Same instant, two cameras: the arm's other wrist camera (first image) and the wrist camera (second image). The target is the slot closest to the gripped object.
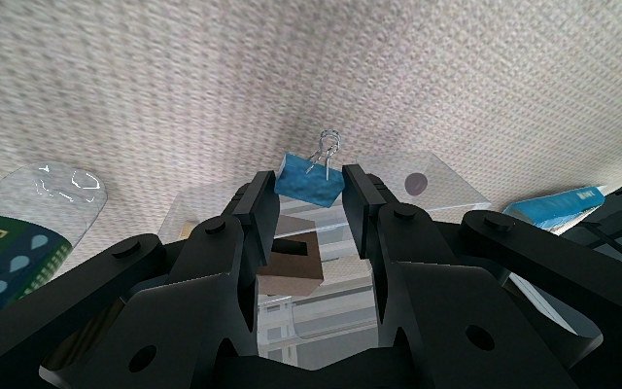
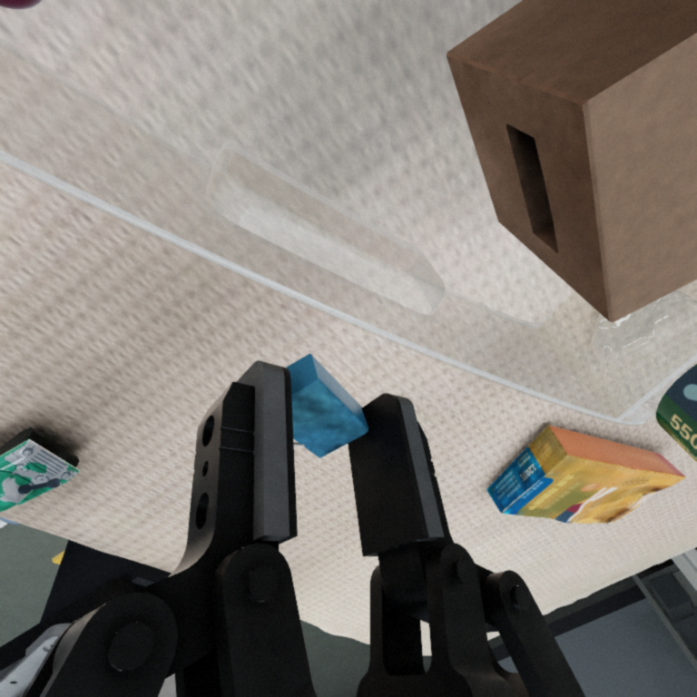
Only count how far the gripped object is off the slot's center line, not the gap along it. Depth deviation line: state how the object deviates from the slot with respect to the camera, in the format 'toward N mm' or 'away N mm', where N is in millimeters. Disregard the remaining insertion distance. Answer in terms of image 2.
away 1.5 mm
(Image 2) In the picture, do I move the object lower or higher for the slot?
Move it higher in the picture.
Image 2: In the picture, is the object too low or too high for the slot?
It's too low in the picture.
